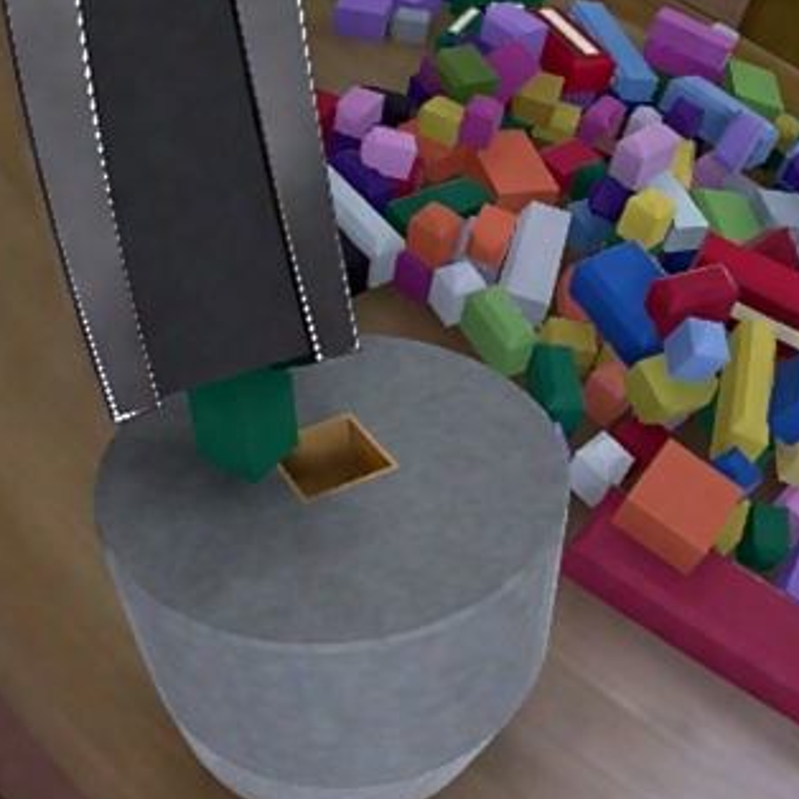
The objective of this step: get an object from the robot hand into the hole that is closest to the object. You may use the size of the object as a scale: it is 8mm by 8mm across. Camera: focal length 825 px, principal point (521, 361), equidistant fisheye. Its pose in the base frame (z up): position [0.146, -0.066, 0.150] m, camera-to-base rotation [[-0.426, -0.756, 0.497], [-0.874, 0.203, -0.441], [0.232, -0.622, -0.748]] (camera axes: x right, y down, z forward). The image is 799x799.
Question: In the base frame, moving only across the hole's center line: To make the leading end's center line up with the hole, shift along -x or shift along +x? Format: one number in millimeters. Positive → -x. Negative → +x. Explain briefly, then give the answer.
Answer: Move right ≈ 8.7 mm, along [-0.19, -0.98, 0.07]
Move to the far side ≈ 0.7 mm, along [0.92, -0.20, -0.33]
x: 8.7 × -0.19 + 0.7 × 0.92 = -1.0 mm
Final answer: 1.0
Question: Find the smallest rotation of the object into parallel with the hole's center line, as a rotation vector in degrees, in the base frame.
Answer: [1, 0, 0]
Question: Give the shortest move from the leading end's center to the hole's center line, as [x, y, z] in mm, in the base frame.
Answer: [-1.0, -8.7, 0.4]
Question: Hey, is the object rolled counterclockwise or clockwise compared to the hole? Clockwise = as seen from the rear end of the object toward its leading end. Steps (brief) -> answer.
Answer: Across its leading end, its midline runs from (227, 471) to (272, 432)
Matched to the hole, that would run from (217, 463) to (282, 440)
So it's rolled about 28° counterclockwise
Final answer: counterclockwise
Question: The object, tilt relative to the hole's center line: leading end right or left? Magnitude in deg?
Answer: 1 degree right
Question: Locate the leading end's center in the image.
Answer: (250, 451)
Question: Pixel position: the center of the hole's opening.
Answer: (328, 455)
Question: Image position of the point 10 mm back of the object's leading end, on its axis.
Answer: (238, 376)
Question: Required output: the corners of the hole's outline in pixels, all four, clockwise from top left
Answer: (266, 444), (348, 416), (393, 465), (306, 499)
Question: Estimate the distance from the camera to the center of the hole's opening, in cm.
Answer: 9.4 cm
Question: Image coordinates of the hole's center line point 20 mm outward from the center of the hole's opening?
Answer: (317, 298)
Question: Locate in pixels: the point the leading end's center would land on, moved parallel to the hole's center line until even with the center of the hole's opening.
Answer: (252, 467)
